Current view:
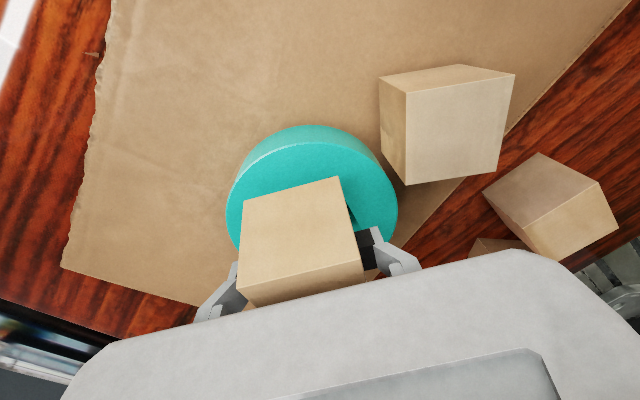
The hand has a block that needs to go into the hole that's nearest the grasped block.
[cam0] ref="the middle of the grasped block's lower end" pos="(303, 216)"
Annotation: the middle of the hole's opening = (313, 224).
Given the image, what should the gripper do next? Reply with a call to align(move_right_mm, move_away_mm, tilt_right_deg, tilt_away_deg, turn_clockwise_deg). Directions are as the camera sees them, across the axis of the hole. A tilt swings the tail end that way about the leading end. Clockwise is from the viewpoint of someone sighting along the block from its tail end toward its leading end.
align(7.1, 20.6, -4, -15, -13)
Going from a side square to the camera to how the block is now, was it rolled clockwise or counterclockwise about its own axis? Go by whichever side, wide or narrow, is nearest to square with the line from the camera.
Counterclockwise
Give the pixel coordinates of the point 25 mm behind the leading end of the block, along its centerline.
(306, 247)
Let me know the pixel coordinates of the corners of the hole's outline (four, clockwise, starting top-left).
(257, 212), (331, 176), (364, 234), (298, 263)
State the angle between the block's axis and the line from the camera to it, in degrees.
50
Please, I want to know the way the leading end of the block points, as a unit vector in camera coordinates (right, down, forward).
[-0.13, -0.71, 0.69]
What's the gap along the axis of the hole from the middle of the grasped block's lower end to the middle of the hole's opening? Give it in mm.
19 mm
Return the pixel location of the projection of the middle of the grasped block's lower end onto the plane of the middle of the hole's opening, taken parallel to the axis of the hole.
(302, 202)
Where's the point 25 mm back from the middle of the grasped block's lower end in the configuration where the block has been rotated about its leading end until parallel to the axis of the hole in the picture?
(303, 240)
